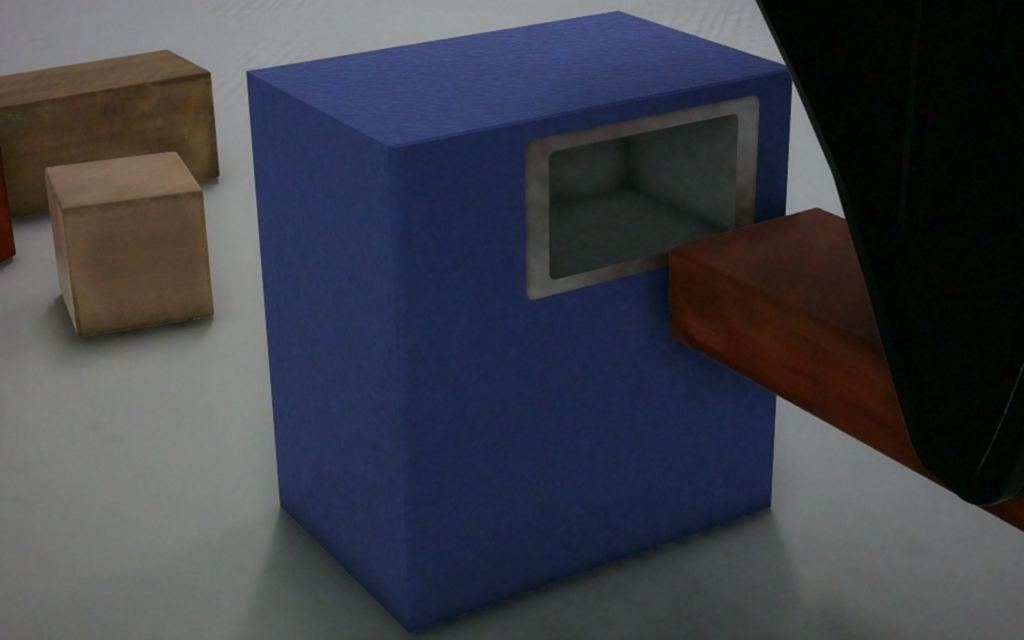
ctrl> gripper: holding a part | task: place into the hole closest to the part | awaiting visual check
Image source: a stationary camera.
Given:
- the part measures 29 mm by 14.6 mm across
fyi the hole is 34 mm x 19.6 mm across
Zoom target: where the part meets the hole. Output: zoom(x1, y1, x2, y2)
zoom(420, 30, 960, 570)
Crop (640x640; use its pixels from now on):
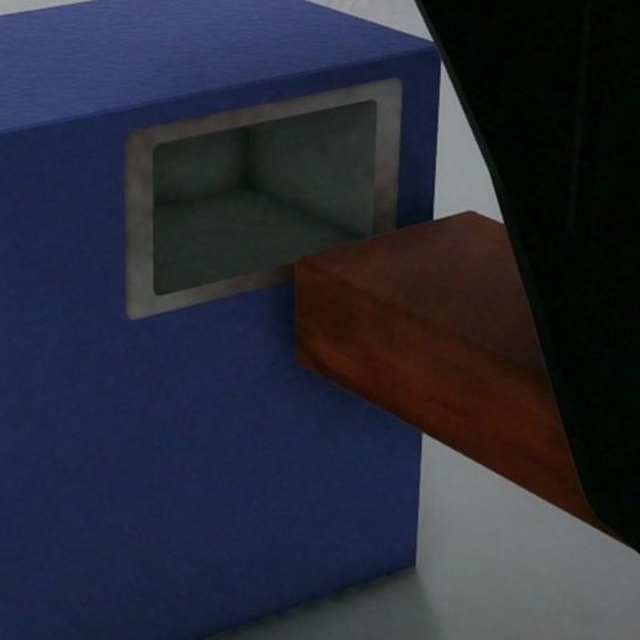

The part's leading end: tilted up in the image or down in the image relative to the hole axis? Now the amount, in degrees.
0°

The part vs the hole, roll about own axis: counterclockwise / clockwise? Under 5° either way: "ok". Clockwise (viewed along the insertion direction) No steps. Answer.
ok

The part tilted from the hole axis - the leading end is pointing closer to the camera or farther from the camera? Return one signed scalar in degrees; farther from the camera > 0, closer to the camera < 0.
0

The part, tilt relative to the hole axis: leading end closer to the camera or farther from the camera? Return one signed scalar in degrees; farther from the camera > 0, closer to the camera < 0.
0

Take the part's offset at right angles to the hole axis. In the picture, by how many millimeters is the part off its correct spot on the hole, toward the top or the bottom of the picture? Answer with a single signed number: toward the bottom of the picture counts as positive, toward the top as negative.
+3.8 mm

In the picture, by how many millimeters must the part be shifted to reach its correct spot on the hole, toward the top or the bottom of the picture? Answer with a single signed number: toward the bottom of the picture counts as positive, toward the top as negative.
-3.8 mm

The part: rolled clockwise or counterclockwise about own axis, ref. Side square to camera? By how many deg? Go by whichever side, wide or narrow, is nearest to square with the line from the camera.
counterclockwise, 33°

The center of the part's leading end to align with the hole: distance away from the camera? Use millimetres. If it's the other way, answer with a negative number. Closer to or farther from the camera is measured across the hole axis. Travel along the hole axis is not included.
-19.0

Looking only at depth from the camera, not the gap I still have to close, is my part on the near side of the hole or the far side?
It's on the far side.
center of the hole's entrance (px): [267, 196]
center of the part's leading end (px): [382, 284]
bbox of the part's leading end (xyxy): [291, 207, 471, 363]
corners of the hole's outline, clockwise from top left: [152, 144], [377, 98], [372, 243], [153, 297]
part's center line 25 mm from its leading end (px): [516, 348]
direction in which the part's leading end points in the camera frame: [-0.53, -0.33, 0.78]
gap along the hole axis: 5.7 mm
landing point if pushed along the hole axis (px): [355, 270]
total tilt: 0°
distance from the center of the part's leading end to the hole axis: 19.4 mm
